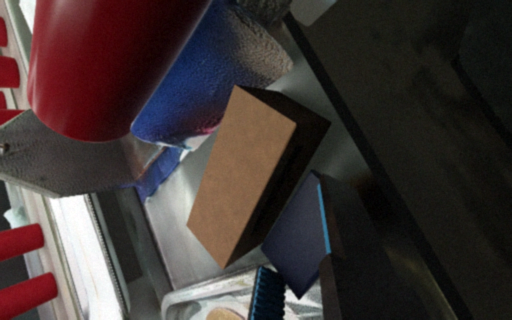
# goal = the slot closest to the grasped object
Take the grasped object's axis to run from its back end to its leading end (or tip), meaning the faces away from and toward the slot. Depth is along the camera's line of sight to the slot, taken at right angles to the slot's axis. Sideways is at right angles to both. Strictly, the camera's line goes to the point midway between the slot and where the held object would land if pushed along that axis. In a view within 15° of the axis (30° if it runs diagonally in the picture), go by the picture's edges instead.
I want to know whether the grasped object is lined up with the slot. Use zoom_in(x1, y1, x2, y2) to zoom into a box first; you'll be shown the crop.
zoom_in(170, 90, 360, 280)
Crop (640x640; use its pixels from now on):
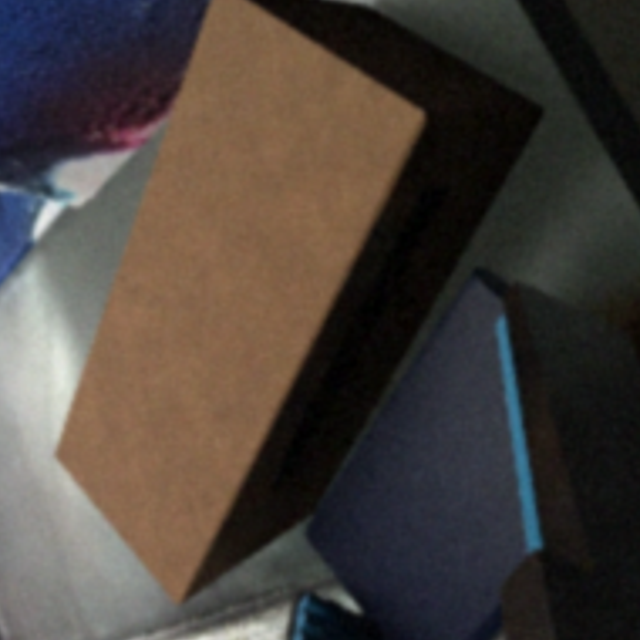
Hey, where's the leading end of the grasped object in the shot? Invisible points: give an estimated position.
(381, 413)
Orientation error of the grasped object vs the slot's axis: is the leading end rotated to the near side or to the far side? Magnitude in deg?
5° to the far side
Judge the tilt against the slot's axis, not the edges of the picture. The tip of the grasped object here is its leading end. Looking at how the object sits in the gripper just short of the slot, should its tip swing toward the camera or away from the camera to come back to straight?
Its tip should swing 5° toward the camera.
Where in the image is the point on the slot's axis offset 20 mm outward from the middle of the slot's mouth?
(439, 438)
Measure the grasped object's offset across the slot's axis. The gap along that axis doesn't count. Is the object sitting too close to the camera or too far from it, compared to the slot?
Too far
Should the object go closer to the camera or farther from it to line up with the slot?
Closer
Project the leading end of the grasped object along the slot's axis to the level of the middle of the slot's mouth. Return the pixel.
(344, 380)
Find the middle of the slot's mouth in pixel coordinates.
(346, 357)
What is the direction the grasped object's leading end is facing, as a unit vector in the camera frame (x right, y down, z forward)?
[-0.59, -0.61, 0.53]
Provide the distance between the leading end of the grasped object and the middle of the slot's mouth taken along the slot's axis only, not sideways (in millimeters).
8.7
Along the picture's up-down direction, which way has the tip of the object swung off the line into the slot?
Upward
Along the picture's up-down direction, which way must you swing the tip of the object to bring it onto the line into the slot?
Downward
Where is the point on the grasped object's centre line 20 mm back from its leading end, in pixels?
(464, 506)
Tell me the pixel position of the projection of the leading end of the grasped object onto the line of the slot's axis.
(385, 391)
